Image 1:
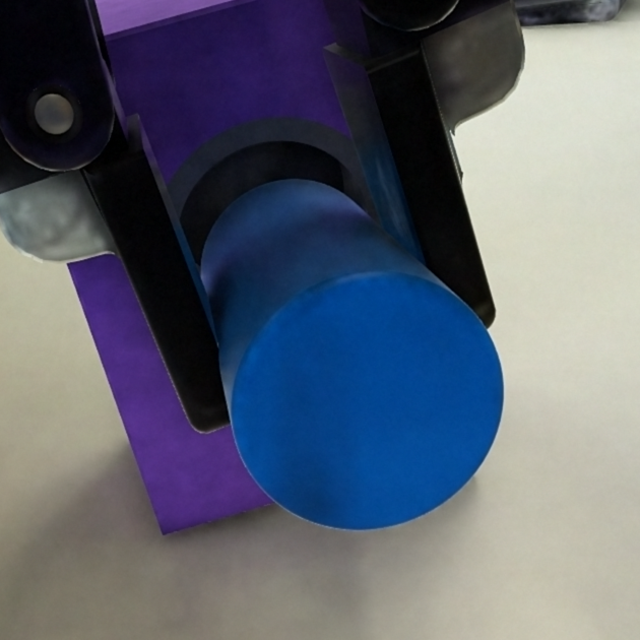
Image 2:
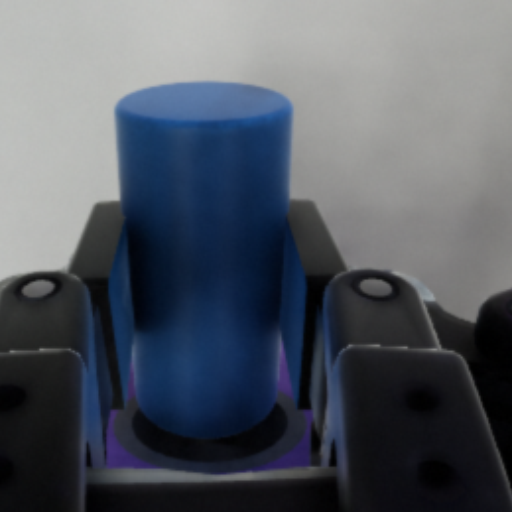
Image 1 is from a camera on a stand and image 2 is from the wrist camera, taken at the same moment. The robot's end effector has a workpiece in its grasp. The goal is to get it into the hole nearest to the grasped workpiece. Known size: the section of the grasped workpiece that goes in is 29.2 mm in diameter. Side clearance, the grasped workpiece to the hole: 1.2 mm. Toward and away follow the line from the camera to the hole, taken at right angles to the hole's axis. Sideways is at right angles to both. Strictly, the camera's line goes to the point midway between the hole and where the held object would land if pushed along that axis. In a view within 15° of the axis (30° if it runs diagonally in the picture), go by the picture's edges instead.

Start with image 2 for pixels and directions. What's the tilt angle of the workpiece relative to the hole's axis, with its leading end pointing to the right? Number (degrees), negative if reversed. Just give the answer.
0
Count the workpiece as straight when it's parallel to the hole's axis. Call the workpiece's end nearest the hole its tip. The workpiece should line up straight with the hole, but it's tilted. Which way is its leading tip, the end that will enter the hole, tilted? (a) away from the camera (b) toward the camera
a
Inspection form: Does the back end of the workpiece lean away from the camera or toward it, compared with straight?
The back end leans 12° toward the camera.
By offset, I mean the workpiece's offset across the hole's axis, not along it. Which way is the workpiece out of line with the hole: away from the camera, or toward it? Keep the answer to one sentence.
It is out of line away from the camera.
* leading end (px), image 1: (290, 268)
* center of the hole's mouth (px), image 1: (273, 234)
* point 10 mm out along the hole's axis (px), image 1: (286, 260)
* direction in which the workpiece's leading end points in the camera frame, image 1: [-0.09, -0.29, 0.95]
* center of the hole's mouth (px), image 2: (209, 419)
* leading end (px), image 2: (206, 392)
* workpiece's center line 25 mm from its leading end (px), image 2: (205, 287)
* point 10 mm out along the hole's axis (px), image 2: (209, 374)
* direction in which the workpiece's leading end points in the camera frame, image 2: [0.02, 0.81, 0.58]
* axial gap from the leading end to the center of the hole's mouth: 3.6 mm
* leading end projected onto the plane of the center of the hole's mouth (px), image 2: (206, 408)
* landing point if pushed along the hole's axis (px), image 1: (285, 258)
